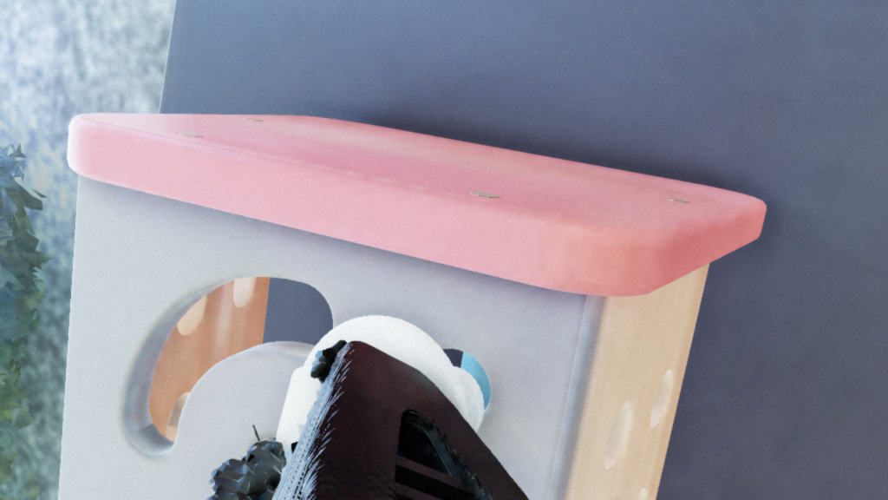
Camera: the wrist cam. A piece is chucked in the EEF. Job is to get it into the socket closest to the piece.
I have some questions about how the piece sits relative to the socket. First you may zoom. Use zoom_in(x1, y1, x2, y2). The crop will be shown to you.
zoom_in(400, 310, 590, 500)
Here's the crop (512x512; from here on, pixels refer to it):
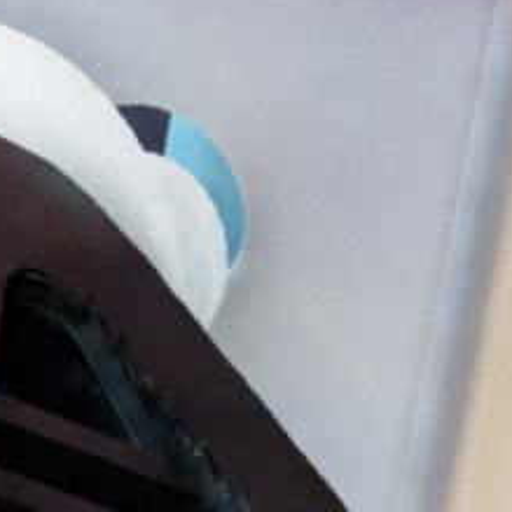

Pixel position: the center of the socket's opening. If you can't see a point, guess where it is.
(139, 211)

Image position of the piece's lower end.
(151, 253)

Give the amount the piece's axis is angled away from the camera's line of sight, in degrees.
32 degrees

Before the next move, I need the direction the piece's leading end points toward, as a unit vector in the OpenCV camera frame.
[0.54, 0.06, 0.84]

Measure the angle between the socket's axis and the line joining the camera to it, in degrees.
28 degrees

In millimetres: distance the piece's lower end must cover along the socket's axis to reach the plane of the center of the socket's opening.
5.8 mm

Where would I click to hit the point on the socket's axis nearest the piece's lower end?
(108, 235)

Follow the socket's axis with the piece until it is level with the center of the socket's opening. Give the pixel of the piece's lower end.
(181, 228)

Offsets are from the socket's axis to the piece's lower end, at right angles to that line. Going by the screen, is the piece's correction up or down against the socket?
The correction is up on the screen.

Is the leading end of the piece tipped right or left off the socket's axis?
Right

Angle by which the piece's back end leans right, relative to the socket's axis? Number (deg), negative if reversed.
-11

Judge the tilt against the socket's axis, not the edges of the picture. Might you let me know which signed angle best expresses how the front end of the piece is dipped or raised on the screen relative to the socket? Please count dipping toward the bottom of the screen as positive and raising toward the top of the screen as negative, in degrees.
+10°

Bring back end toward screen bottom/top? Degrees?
Toward screen bottom, 10°

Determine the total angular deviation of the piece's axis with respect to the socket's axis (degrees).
15 degrees
